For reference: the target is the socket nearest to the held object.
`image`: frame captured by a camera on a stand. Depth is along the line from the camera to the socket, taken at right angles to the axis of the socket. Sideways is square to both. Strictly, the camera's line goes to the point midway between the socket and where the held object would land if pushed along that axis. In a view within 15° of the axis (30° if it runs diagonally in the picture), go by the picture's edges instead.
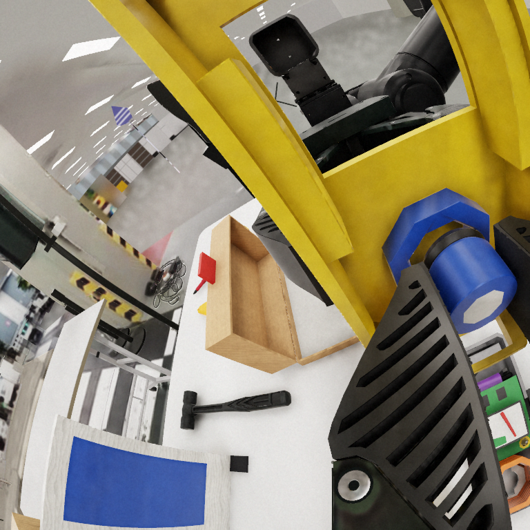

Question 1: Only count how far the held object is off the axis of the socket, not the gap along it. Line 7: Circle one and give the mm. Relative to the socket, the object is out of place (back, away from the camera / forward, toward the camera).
Forward, toward the camera, 4.4 mm
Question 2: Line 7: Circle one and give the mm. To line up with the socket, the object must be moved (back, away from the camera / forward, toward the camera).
Back, away from the camera, 4.4 mm
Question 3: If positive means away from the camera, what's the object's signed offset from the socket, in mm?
-4.4 mm
